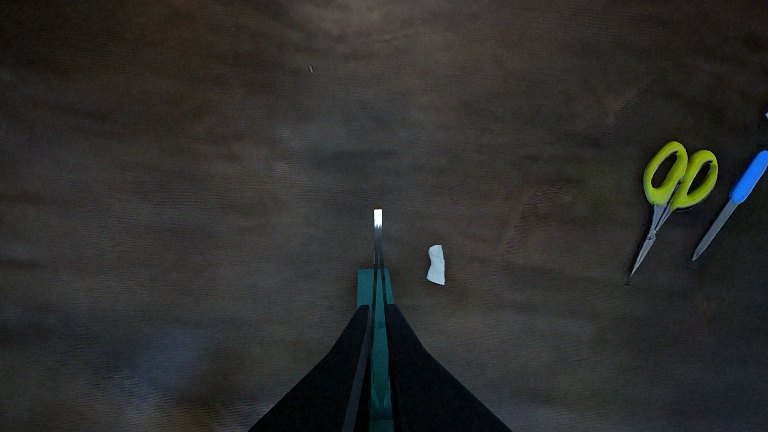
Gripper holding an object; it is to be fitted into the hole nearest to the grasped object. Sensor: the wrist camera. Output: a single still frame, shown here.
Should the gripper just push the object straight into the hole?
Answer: No. Tilt the object's tail end 7° further from the camera, pivoting on its leading end. Move the object 1.7 mm to the right and 4.1 mm further from the camera. Then guide it straight in.
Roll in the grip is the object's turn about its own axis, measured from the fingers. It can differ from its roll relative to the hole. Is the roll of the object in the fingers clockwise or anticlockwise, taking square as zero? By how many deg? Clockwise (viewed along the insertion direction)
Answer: Anticlockwise, 1°
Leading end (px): (381,404)
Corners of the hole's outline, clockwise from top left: (372,402), (397,400), (399,419), (373,420)
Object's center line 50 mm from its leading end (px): (379,300)
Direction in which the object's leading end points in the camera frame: [0.01, 0.91, 0.42]
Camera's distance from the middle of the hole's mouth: 15.4 cm
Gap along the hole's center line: 7.5 mm
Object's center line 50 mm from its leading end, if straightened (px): (380,289)
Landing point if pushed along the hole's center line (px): (381,419)
